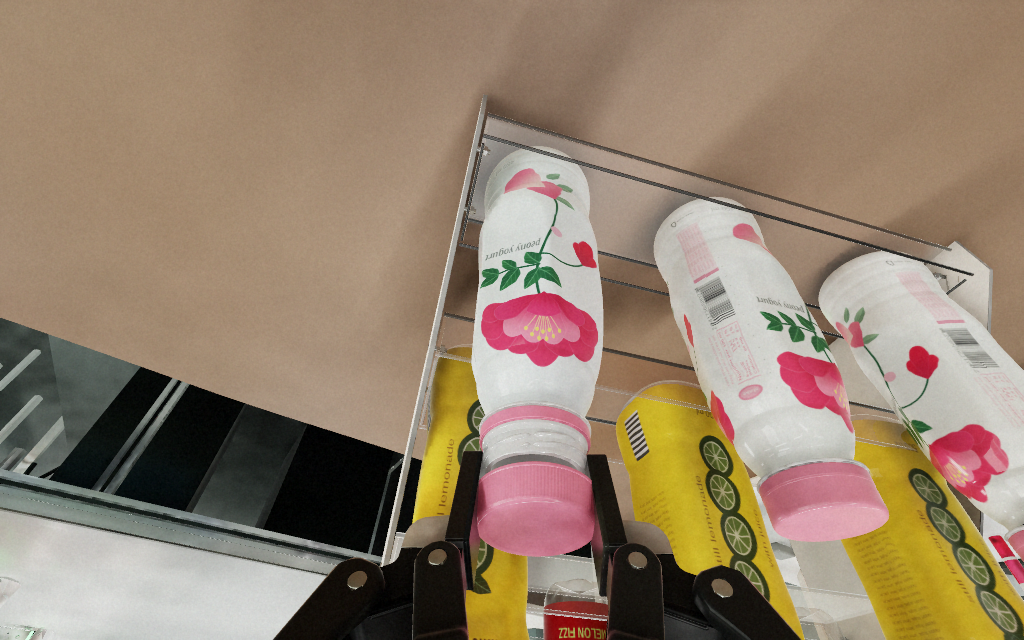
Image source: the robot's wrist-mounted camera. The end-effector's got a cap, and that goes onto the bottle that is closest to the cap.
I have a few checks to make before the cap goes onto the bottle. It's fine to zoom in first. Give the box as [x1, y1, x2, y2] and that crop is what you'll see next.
[410, 360, 620, 570]
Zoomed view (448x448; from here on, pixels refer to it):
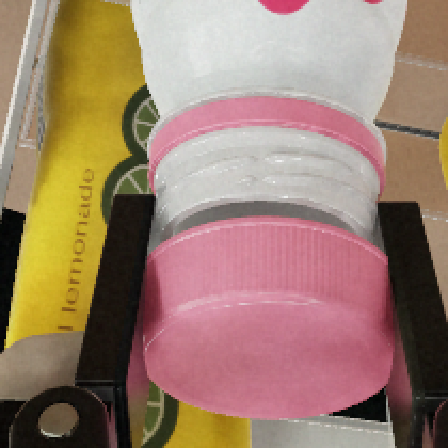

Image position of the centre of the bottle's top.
(265, 246)

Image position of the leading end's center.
(267, 289)

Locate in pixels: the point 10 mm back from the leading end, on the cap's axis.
(268, 352)

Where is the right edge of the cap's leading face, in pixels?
(399, 291)

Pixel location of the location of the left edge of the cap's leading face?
(137, 287)

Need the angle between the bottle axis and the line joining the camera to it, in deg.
65

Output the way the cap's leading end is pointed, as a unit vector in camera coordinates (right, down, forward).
[0.03, -0.63, 0.77]

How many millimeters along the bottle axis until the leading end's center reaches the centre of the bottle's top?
7.0 mm

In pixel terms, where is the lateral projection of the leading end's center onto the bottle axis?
(264, 289)

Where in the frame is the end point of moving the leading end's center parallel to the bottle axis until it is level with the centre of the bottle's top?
(267, 246)

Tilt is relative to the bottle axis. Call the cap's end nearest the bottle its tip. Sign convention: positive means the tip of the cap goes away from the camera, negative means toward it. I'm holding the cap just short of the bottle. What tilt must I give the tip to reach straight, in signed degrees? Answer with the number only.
-6

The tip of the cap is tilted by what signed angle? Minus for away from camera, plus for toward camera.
-6°

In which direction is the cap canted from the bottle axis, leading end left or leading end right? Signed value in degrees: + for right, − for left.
-1

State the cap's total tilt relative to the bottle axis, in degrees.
6
